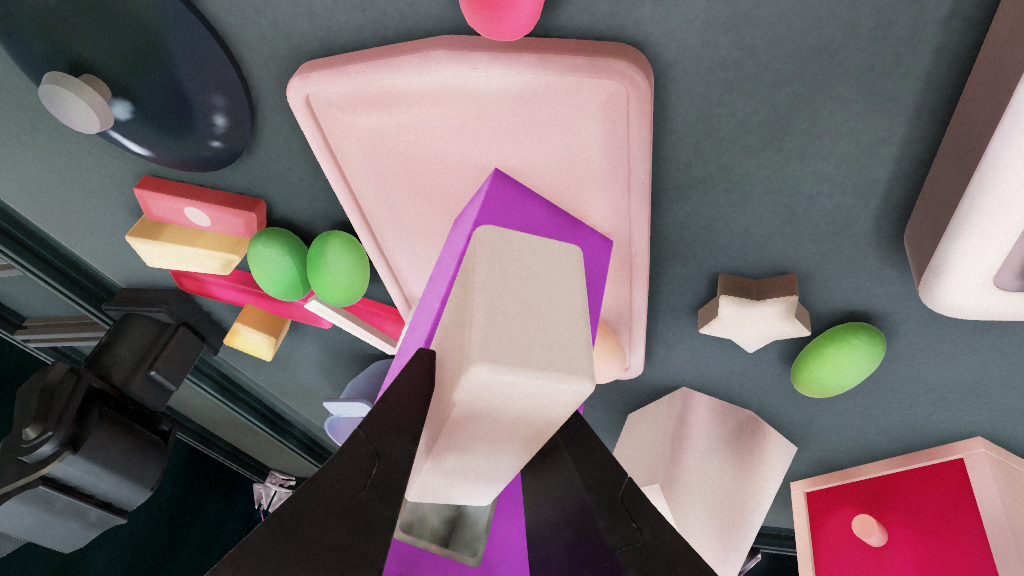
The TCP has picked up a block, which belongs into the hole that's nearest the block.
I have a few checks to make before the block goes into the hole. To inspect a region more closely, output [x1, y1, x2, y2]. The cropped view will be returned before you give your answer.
[240, 66, 750, 576]
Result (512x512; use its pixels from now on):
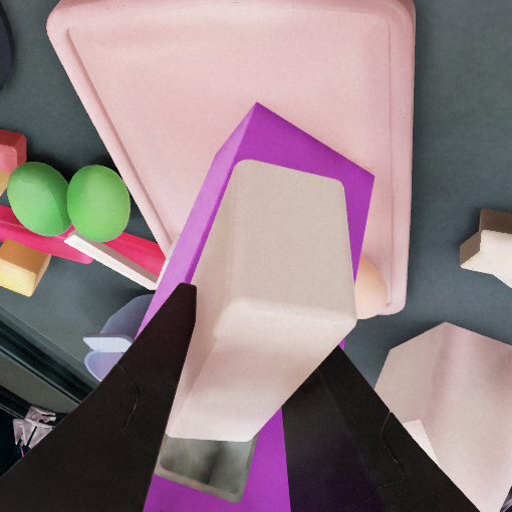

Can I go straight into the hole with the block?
No. Tilt the block's tail end 12 deg toward the bottom of the picture and 6 deg to the far side, pivoting on its leading end. Twist it 13 deg clockwise, as seen from its tail end. Shift the block 11.2 mm toward the bottom of the picture and 6.0 mm to the far side. Then slide it straight in.

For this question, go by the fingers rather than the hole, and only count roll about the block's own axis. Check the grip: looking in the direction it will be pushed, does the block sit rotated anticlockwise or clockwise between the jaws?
It sits rotated anticlockwise between the jaws.

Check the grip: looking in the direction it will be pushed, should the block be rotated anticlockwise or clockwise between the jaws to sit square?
It should be rotated clockwise between the jaws.
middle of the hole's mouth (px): (217, 421)
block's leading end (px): (211, 380)
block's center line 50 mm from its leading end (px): (264, 291)
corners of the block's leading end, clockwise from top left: (177, 320), (251, 330), (249, 445), (164, 438)
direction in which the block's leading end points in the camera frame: [-0.31, 0.58, 0.75]
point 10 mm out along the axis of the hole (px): (231, 415)
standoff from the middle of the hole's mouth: 19.0 mm
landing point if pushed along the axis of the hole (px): (186, 394)
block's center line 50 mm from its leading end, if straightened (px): (307, 326)
